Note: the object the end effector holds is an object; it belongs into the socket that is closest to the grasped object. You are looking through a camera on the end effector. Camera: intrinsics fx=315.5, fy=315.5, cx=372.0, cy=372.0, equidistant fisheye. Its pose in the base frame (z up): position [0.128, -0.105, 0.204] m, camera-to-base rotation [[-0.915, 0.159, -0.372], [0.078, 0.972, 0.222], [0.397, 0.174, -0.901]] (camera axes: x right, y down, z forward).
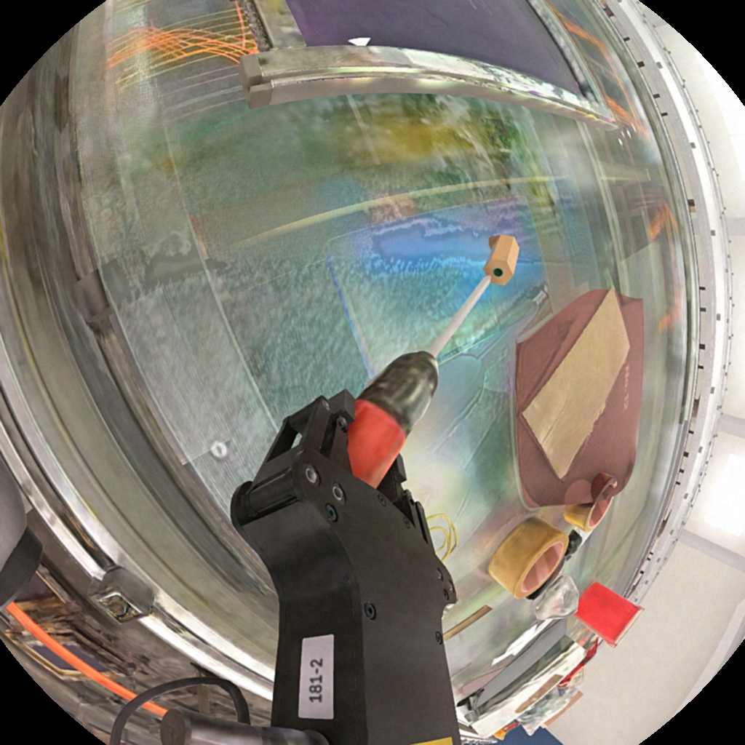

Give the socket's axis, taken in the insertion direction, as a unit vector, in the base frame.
[-0.74, -0.48, -0.47]

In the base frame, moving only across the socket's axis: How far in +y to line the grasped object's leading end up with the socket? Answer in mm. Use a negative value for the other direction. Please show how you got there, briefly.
Move right ≈ 4.8 mm, along [-0.66, 0.40, 0.64]
Move away from the camera ≈ -4.4 mm, along [-0.12, 0.78, -0.61]
y: 4.8 × 0.4 + -4.4 × 0.78 = -1.5 mm
=> -1.5

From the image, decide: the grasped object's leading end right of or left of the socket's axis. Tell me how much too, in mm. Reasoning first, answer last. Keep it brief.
Leading end at (489, 276), socket at (498, 272)
Gap along the axis ≈ 2.4 mm
Pushed straight in, it lands at (490, 274)
Its miss has a component of 6.5 px left
Scale that way ≈ 1.36 px/mm
Offset = 6.5 / 1.36 = 4.8 mm
=> 4.8 mm left

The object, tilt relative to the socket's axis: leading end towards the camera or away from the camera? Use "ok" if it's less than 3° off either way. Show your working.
Leading end at (489, 276)
50 mm back along its center line: (462, 314)
If it were straight, that would be at (475, 312)
The difference has a component of 8.2 px away from the camera
At about 1.31 px/mm, that's 8.2 / 1.31 = 6.3 mm
Its back end leans asin(6.3 / 50) = 7° that way, so its leading end points towards the camera
=> towards

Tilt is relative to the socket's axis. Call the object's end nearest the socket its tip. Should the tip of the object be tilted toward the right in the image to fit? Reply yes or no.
no

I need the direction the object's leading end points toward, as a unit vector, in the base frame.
[-0.81, -0.51, -0.29]

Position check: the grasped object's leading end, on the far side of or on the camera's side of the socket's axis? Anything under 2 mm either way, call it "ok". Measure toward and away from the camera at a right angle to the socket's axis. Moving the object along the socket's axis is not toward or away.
far side

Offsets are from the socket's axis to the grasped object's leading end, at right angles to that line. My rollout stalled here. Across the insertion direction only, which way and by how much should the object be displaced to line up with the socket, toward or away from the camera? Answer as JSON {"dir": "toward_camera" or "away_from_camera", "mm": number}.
{"dir": "toward_camera", "mm": 4.4}

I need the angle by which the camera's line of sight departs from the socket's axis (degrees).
27

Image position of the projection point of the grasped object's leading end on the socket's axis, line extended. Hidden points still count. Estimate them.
(497, 273)
